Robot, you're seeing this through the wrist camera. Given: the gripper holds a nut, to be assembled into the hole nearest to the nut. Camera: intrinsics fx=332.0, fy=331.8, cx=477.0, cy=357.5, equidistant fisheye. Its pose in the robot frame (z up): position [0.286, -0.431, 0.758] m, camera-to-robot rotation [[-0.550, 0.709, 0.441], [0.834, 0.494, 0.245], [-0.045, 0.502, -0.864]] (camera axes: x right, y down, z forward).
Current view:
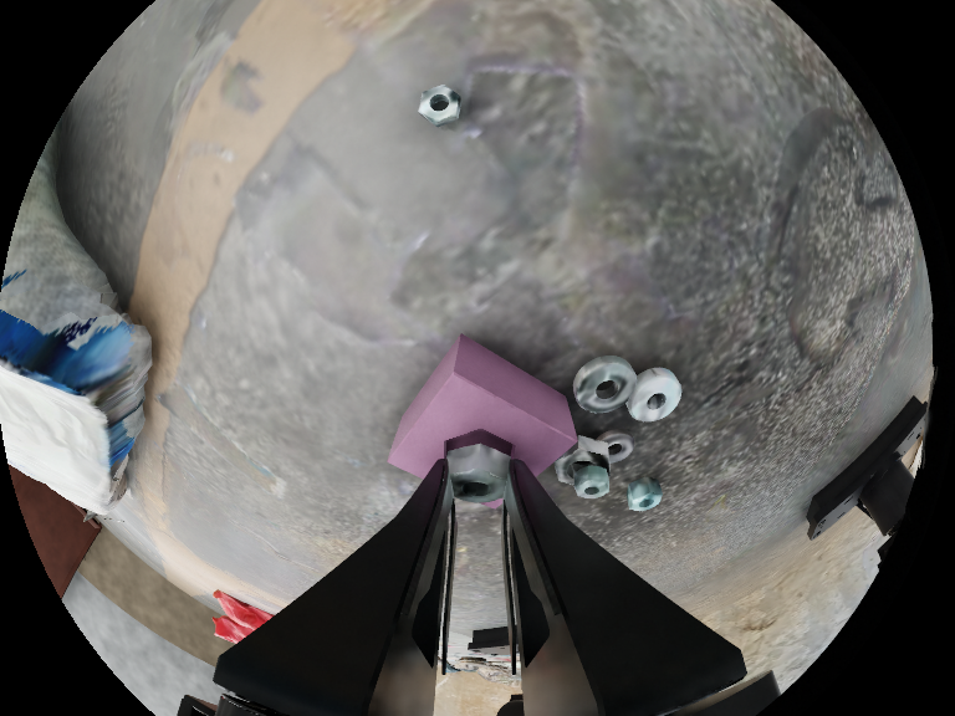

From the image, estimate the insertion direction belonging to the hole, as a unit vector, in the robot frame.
[0.00, 0.00, -1.00]
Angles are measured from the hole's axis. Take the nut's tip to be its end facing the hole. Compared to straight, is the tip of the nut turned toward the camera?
Yes
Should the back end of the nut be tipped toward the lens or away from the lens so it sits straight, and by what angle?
Toward the lens, 8°
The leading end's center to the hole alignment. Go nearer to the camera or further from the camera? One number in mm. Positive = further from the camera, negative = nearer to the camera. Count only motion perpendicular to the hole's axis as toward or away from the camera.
0
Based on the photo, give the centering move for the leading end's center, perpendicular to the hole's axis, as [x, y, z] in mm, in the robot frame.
[-0.2, -0.2, 0.0]
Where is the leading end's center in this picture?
(478, 461)
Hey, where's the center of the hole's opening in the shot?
(478, 457)
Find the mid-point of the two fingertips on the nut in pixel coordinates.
(476, 476)
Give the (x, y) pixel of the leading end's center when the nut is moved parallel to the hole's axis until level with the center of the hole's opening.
(478, 458)
